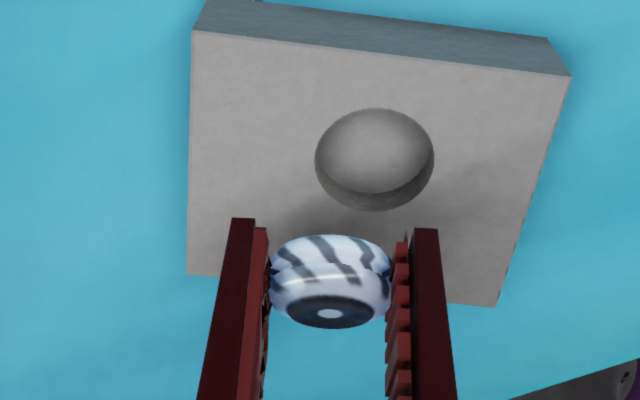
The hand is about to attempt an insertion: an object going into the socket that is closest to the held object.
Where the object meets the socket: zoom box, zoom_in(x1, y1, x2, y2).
zoom_in(140, 70, 470, 400)
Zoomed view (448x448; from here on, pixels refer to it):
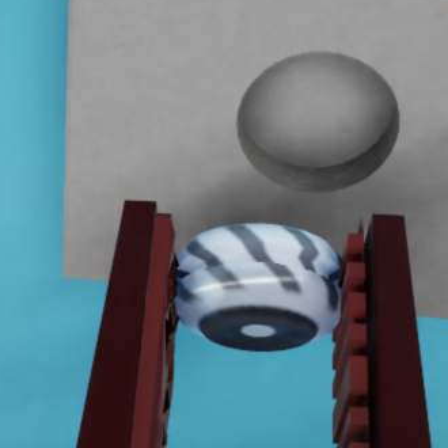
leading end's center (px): (260, 247)
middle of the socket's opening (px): (317, 125)
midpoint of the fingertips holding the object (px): (260, 255)
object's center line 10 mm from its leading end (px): (258, 317)
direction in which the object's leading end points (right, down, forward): [0.04, -0.86, 0.50]
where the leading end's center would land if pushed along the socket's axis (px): (262, 172)
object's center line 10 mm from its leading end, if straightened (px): (259, 295)
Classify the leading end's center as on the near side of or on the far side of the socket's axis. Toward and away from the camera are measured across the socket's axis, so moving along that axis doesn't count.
far side
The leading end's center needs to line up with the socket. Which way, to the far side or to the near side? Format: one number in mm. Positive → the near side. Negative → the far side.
8
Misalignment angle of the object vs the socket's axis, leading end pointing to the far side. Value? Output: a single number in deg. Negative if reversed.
-27
